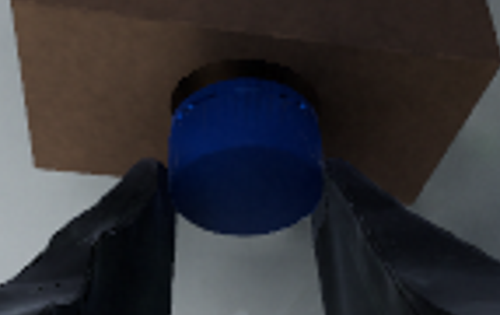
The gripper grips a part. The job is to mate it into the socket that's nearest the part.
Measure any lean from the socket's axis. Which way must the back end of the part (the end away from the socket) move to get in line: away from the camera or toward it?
Away from the camera

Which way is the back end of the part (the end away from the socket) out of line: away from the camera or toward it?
Toward it

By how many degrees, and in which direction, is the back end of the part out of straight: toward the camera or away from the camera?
4.6°, toward the camera

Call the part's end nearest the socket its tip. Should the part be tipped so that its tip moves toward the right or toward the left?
Its tip should move toward the right.

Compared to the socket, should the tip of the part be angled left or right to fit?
Right.
